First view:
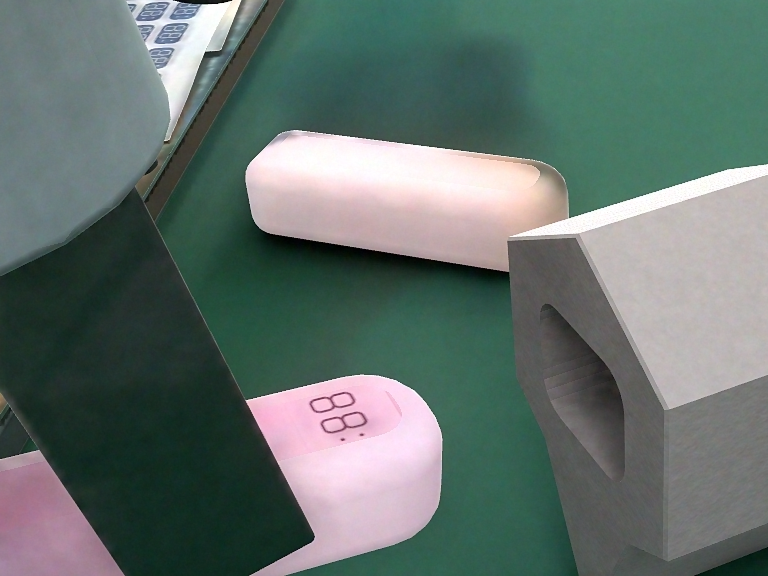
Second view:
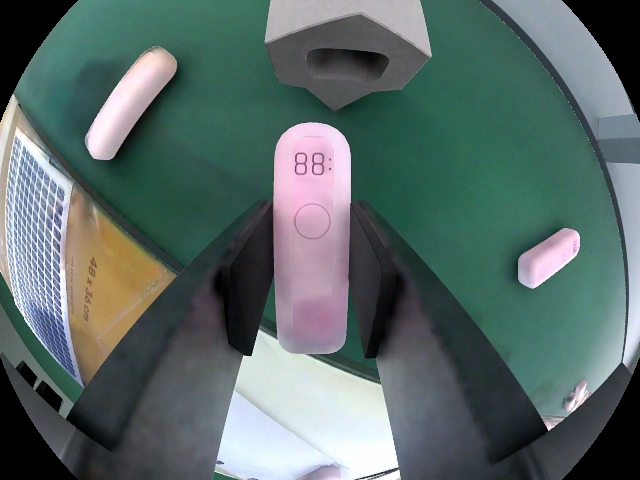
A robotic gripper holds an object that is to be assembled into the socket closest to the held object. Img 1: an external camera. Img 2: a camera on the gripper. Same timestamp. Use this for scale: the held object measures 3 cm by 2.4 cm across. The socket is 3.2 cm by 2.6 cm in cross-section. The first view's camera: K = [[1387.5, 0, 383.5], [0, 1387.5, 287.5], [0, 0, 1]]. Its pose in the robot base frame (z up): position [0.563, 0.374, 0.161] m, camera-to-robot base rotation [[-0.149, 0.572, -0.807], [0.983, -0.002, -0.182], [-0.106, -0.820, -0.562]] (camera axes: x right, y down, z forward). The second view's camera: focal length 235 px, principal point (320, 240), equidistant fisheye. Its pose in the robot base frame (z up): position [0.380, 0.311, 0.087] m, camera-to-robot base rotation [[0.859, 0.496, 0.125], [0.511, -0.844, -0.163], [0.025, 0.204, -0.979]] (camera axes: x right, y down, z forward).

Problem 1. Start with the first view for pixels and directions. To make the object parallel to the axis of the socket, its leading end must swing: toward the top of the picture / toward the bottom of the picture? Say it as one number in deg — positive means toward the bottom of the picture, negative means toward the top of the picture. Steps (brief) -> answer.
Leading end at (433, 442)
50 mm back along its center line: (176, 509)
If it were straight, that would be at (180, 529)
The difference has a component of 19.9 px toward the top of the picture
At about 5.57 px/mm, that's 19.9 / 5.57 = 3.6 mm
Its rear end leans asin(3.6 / 50) = 4° that way, so its leading end points toward the bottom of the picture
Final answer: -4
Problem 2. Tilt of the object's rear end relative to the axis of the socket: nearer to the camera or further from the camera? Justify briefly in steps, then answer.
If it were straight, the object would be seen about 76° from end-on
It's seen about 72° from end-on
Its rear end leans 76 - 72 = 4° nearer to the camera, so its leading end points further from the camera
Final answer: nearer
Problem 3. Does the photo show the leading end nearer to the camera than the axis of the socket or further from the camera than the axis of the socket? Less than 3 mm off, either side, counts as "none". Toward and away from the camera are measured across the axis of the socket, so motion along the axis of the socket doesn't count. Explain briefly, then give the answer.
The first view: leading end at (433, 442), socket at (580, 391)
The second view: leading end at (312, 128), socket at (346, 66)
Let g be the gap along the axis, d the offset away from the first view's camera, and s the offset downward in the first view
s ≈ 0.1 mm
In the first view it looks 29.6 mm out along the axis: 0.94 g + 0.35 d = 29.6
In the second view it looks -14.2 mm across the axis (right is positive): -0.82 d + 0.57 s = -14.2
Solving: g = 25.0 mm, d = 17.4 mm
Final answer: further
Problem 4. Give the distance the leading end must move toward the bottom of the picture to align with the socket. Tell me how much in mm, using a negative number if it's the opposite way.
-0.1
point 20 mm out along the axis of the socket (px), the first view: (481, 425)
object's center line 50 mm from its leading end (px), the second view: (311, 245)
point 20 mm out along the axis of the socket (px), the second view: (346, 109)
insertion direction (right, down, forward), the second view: [0.01, -0.98, -0.20]
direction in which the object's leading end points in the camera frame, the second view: [0.01, -0.99, -0.11]
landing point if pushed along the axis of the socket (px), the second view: (313, 77)
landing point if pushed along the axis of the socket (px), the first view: (551, 402)
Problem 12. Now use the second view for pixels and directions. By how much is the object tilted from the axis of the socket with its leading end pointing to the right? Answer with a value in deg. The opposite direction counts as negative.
0
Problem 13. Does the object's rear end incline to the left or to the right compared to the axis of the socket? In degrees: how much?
0 deg
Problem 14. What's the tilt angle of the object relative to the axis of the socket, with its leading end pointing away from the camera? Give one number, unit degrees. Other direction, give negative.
6
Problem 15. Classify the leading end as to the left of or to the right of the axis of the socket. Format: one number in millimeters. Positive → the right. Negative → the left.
-13.4
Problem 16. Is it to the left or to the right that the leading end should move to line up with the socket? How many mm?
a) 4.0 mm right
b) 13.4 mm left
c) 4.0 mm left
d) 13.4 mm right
d
